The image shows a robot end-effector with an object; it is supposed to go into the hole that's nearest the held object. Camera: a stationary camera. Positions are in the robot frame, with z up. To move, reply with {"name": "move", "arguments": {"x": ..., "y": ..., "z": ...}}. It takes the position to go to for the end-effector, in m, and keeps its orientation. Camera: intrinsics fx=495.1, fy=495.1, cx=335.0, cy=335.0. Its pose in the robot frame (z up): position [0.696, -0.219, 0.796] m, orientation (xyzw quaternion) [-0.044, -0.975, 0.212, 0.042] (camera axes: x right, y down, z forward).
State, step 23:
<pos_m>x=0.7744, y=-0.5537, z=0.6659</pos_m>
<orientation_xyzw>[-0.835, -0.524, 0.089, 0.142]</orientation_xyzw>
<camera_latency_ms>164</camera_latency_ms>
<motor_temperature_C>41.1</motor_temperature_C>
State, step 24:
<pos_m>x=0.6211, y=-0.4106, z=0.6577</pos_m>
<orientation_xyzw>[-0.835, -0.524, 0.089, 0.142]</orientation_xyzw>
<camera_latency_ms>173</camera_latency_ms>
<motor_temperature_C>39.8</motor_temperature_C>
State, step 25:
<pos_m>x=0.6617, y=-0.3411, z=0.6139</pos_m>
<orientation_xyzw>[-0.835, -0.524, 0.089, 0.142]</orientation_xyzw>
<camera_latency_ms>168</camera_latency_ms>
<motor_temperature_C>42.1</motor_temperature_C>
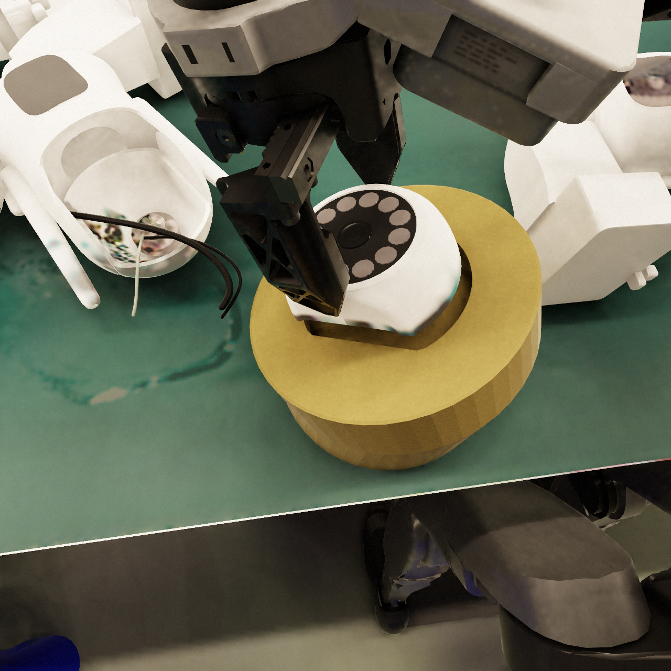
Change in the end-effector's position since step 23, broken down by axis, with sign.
x=-0.1127, y=0.2126, z=-0.0520
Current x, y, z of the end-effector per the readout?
x=0.6617, y=-0.3411, z=0.6139
